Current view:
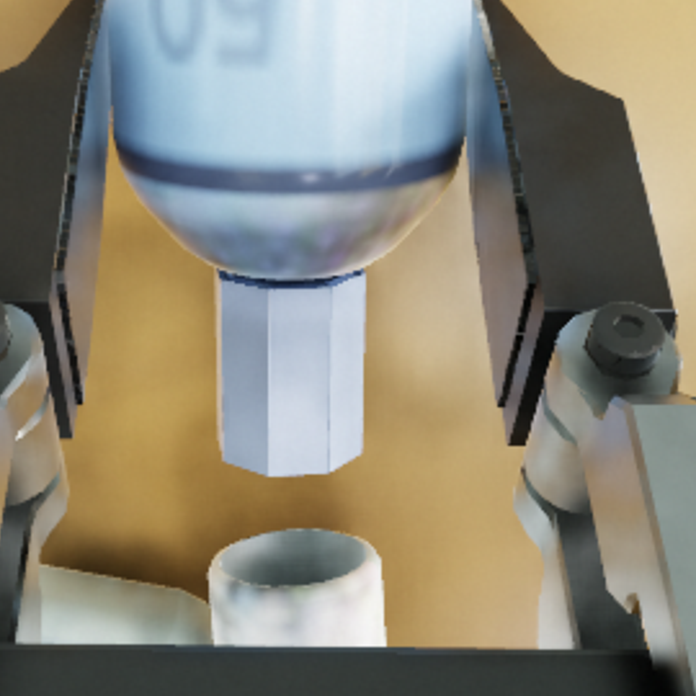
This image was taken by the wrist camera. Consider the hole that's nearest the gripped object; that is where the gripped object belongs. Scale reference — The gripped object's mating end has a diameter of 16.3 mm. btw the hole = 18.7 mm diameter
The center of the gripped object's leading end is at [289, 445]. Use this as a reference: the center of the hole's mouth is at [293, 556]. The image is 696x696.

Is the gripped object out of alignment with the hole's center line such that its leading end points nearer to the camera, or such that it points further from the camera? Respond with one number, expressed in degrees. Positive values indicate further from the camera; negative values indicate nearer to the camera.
7
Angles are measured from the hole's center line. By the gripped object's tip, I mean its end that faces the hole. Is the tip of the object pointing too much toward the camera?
No
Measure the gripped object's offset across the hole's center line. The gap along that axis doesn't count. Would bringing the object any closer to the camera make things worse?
Yes
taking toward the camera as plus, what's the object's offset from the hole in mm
+10 mm
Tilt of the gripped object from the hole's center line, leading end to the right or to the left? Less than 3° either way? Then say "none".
Left
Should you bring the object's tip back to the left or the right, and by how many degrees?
The right, 4°
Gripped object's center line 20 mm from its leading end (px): [289, 285]
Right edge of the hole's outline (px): [367, 551]
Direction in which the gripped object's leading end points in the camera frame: [0.00, 0.94, 0.33]
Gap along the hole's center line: 18 mm
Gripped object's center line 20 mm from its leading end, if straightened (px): [277, 280]
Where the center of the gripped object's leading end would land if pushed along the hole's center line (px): [299, 586]
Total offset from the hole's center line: 10 mm
